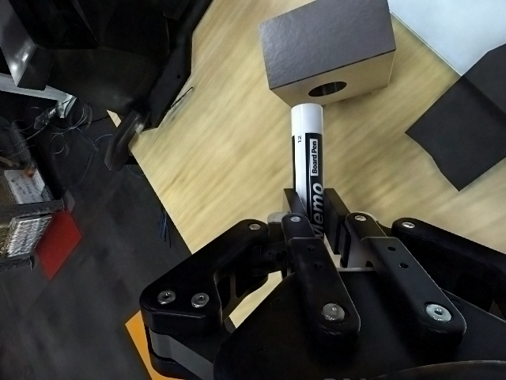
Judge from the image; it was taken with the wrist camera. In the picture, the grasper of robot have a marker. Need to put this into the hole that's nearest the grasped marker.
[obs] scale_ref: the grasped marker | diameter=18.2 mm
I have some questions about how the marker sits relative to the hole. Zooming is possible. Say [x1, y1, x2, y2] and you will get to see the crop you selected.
[210, 20, 400, 210]
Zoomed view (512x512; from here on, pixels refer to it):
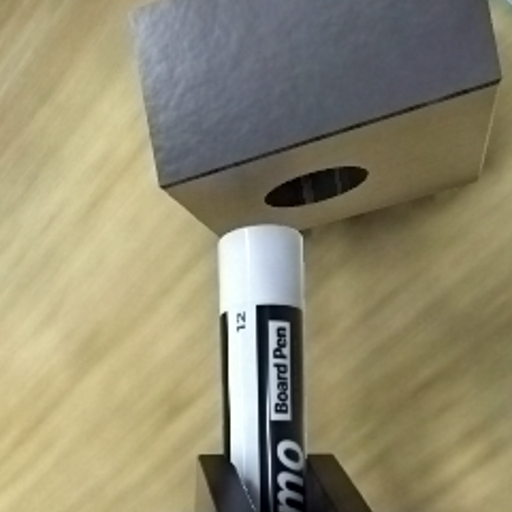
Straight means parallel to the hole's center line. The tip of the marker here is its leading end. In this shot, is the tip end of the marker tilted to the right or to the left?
It's tilted to the right.
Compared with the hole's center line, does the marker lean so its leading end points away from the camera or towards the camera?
away
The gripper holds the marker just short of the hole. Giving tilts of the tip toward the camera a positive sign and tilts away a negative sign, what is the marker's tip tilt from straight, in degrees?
-7°
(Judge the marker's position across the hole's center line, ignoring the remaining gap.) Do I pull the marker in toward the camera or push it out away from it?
Push it out away from the camera, 5.7 mm.
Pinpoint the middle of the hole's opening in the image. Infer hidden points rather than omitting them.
[315, 188]
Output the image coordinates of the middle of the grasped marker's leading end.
[259, 239]
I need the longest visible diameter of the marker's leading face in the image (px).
85 px
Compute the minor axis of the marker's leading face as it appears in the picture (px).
31 px
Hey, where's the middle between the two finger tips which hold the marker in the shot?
[263, 494]
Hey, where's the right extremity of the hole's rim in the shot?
[368, 174]
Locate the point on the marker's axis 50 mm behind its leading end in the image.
[264, 467]
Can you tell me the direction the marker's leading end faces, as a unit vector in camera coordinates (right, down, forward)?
[0.00, -1.00, 0.10]
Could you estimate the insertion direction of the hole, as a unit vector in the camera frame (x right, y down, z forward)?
[-0.17, -0.98, 0.01]
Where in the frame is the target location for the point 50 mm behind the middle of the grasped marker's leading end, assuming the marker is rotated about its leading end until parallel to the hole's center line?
[300, 464]
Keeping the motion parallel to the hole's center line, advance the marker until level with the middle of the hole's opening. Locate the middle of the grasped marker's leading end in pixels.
[252, 196]
